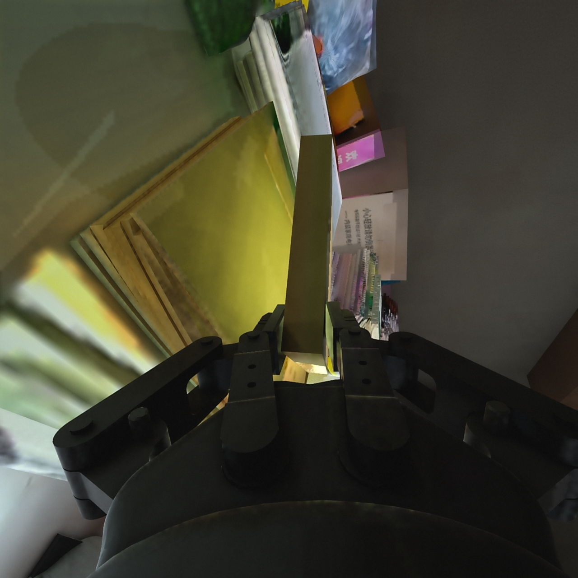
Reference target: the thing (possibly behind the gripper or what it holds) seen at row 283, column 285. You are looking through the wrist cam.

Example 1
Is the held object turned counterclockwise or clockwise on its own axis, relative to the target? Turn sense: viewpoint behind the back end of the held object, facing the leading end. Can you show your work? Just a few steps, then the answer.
Across its leading end, its midline runs from [299, 367] to [310, 210]
Matched to the target, that would run from [295, 354] to [312, 233]
So it's rolled about 25° counterclockwise
=> Counterclockwise

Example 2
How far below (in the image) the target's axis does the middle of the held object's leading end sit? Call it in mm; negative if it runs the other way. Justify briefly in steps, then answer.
Leading end at [305, 281], target at [285, 283]
Gap along the axis ≈ 21.6 mm
Pushed straight on, it lands at [280, 281]
Its miss has a component of 1.8 px up in the image
Scale that way ≈ 1.18 px/mm
Offset = 1.8 / 1.18 = 1.5 mm
=> -1.5

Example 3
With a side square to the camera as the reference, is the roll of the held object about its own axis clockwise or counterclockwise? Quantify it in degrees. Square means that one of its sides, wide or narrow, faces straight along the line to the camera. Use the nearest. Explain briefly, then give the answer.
Across its leading end, its midline runs from [299, 367] to [310, 210]
Square to the camera, that would run from [303, 363] to [308, 197]
So it's rolled about 21° clockwise
=> 21° clockwise

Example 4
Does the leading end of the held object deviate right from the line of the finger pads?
No

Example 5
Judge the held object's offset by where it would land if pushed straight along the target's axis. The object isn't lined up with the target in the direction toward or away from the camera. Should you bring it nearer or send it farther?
Farther

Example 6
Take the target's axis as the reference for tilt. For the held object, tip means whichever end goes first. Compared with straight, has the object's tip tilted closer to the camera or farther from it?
Closer to the camera.

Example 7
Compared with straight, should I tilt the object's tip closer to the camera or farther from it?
Farther from the camera.

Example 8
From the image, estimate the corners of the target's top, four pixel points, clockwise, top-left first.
[137, 214], [273, 91], [325, 301], [295, 438]

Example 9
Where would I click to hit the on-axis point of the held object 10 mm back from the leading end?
[318, 281]

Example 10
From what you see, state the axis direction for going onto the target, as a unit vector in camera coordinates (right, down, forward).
[-0.94, 0.00, 0.35]

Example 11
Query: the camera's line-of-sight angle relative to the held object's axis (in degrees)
84

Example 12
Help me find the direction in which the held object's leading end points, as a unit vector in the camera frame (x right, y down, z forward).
[-0.99, -0.03, 0.16]
